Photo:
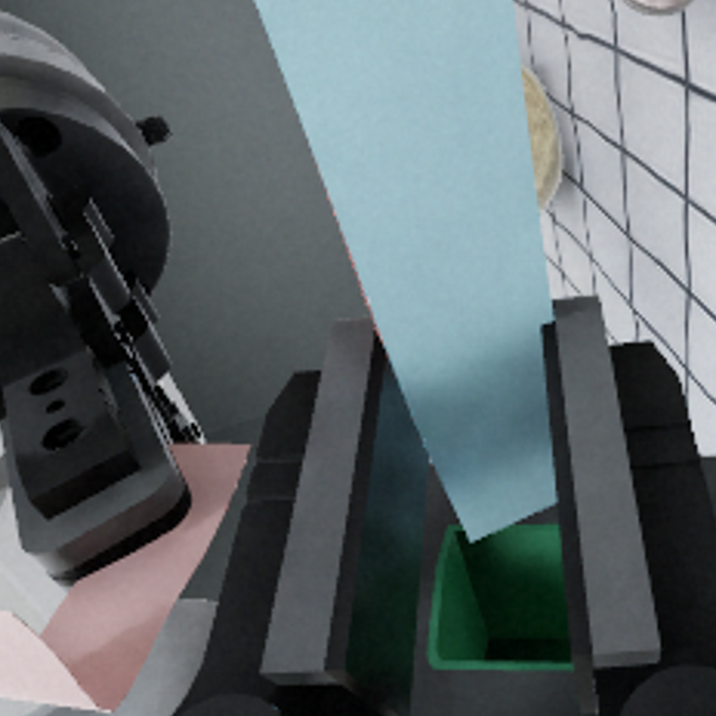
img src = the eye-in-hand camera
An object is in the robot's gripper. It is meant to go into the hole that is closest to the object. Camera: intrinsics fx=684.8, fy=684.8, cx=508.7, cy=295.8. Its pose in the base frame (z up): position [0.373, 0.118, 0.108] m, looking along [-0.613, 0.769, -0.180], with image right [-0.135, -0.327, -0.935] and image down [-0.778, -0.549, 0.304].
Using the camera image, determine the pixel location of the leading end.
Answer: x=503, y=472
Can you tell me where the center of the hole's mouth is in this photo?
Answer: x=517, y=590
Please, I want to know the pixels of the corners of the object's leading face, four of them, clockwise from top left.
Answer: x=429, y=455, x=536, y=409, x=582, y=490, x=465, y=545
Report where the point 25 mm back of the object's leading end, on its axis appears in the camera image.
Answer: x=479, y=370
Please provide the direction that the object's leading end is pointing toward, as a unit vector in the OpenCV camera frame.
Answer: [0.11, 0.67, 0.73]
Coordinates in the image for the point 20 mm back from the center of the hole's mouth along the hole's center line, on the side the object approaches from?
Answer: x=498, y=516
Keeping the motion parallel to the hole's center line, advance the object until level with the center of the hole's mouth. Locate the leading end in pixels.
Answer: x=520, y=548
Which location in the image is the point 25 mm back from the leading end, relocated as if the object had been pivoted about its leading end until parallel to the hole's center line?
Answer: x=475, y=347
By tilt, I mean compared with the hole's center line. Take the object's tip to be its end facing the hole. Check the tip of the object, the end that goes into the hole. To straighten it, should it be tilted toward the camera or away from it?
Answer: Toward the camera
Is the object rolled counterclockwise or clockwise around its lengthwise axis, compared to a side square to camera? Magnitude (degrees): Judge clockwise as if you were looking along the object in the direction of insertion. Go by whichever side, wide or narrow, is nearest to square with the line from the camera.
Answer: counterclockwise, 11°
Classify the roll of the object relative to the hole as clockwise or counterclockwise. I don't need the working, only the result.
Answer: counterclockwise
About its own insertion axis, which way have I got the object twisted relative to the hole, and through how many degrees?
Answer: Counterclockwise, through 26 degrees.
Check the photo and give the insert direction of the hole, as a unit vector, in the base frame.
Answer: [-1.00, 0.00, 0.00]
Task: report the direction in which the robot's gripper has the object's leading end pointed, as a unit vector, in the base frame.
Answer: [-0.99, 0.16, -0.03]
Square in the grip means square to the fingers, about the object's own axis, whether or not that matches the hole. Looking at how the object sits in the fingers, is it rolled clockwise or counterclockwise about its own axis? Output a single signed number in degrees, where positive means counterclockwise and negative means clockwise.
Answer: 22
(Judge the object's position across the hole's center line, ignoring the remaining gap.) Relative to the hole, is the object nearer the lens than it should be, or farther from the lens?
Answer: Farther
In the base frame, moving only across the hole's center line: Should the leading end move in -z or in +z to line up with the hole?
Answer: +z
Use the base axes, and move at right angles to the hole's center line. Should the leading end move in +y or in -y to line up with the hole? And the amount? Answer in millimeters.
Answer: -y, 6.6 mm
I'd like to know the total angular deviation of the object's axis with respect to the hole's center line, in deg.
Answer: 9°
